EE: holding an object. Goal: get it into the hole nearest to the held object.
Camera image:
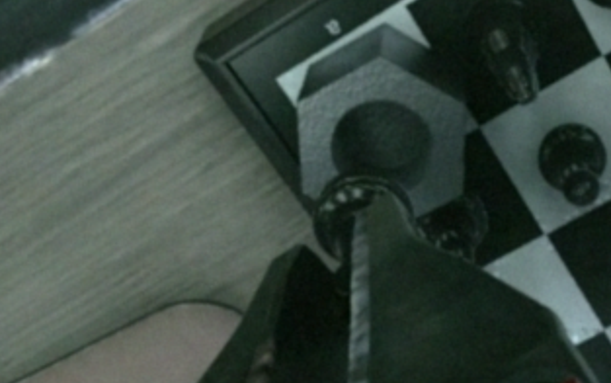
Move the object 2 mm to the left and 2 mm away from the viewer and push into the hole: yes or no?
No. That move goes the wrong way. Swing the object's back end 4° to the left and 8° toward the viewer, pivoting on its leading end. Move the object 2 mm to the right and 2 mm away from the viewer. Then guide it straight in.
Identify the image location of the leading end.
[364, 210]
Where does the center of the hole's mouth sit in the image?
[382, 149]
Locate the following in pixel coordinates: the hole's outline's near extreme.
[388, 99]
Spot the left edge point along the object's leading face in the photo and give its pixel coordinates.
[314, 205]
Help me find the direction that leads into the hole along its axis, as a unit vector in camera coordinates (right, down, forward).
[-0.03, -0.51, 0.86]
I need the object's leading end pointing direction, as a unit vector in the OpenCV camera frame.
[-0.08, -0.63, 0.77]
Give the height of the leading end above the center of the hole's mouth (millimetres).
34 mm
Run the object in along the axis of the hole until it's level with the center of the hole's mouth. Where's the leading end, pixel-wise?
[373, 140]
